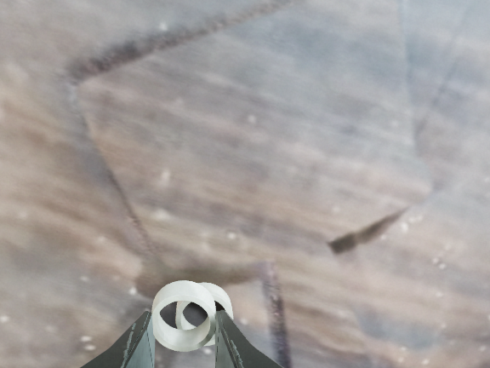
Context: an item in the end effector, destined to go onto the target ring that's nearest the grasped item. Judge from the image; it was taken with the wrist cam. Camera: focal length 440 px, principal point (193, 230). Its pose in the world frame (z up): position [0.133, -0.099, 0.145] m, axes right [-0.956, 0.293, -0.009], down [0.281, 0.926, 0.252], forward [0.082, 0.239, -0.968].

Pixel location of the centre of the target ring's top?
(204, 320)
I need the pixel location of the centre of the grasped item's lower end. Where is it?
(184, 308)
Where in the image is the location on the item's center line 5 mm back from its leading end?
(183, 316)
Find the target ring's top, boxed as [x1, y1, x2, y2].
[175, 293, 233, 346]
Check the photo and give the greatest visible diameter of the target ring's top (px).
58 px
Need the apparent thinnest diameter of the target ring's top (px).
53 px
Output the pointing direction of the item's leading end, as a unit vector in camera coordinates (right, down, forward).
[0.01, -0.36, 0.93]
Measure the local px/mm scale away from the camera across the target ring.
2.5
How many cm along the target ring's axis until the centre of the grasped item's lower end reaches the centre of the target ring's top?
0.96 cm
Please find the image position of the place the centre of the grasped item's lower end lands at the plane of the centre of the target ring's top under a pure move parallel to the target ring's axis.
(184, 296)
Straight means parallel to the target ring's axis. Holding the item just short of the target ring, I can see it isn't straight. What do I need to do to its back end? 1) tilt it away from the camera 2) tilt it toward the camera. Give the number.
2
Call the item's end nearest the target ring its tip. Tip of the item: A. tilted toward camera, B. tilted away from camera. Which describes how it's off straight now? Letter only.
A
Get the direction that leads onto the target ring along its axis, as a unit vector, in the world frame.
[0.00, 0.00, -1.00]
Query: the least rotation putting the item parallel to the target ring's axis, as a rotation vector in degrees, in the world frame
[6, -2, 0]
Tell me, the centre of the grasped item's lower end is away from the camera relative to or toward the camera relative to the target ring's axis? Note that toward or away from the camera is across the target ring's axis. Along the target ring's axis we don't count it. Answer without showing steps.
Toward
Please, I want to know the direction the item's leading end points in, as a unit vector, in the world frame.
[-0.03, -0.11, -0.99]
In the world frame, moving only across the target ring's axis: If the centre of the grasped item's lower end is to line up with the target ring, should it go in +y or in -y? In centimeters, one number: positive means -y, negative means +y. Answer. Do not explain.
-1.08
